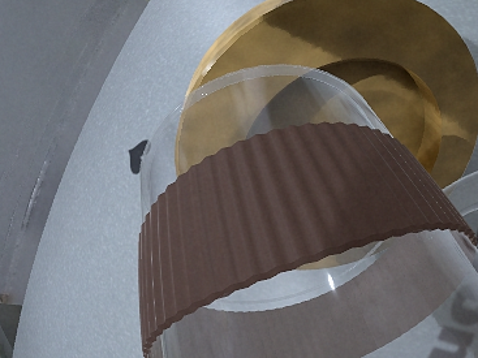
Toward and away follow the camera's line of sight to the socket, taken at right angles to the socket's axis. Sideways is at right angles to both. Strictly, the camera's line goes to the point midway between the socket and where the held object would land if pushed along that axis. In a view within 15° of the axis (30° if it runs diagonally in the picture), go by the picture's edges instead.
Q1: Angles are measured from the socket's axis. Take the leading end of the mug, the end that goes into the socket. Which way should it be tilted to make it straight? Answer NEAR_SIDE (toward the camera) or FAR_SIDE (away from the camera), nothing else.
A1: FAR_SIDE
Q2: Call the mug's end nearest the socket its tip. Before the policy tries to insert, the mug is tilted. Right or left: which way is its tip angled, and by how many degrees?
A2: Left, 4 degrees
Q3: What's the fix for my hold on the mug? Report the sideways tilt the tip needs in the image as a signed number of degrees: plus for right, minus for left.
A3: 4°
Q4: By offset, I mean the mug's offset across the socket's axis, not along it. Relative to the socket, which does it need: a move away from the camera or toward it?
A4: away
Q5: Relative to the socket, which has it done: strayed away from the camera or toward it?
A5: toward
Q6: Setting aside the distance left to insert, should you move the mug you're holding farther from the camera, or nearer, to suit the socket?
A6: Farther
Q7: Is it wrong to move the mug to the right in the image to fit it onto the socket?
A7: No
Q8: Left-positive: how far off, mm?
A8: 25.6 mm
